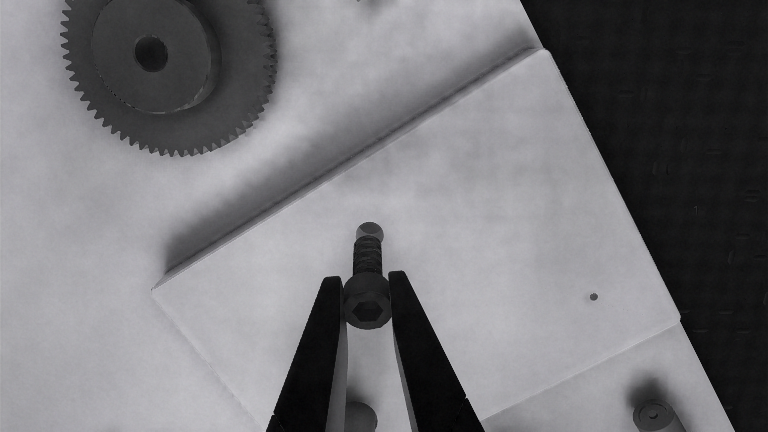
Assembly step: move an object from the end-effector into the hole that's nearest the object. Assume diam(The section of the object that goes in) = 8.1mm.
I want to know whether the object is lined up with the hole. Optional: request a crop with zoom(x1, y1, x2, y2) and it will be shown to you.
zoom(300, 200, 430, 330)
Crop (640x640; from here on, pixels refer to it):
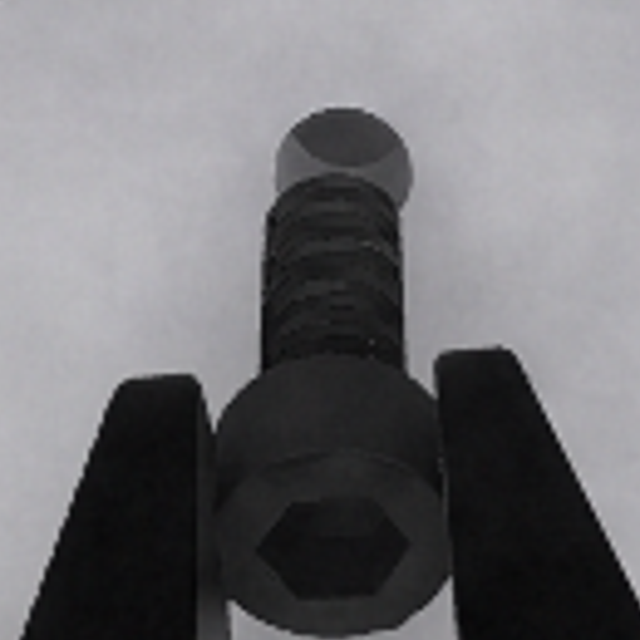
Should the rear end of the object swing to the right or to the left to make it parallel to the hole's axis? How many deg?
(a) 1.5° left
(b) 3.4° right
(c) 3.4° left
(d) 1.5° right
c
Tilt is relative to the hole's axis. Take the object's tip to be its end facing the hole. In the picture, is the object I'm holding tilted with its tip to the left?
Yes
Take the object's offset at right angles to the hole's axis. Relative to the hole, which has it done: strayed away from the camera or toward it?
toward
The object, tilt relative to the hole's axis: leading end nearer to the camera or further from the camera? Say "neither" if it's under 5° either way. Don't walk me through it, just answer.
Nearer
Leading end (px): (332, 225)
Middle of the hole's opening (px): (342, 173)
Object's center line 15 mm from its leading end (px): (332, 383)
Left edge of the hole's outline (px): (274, 166)
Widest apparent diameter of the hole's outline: 135 px
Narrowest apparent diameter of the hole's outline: 127 px
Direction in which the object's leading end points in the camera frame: [-0.03, -0.53, 0.85]
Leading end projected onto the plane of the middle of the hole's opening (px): (341, 141)
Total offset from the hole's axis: 2.2 mm
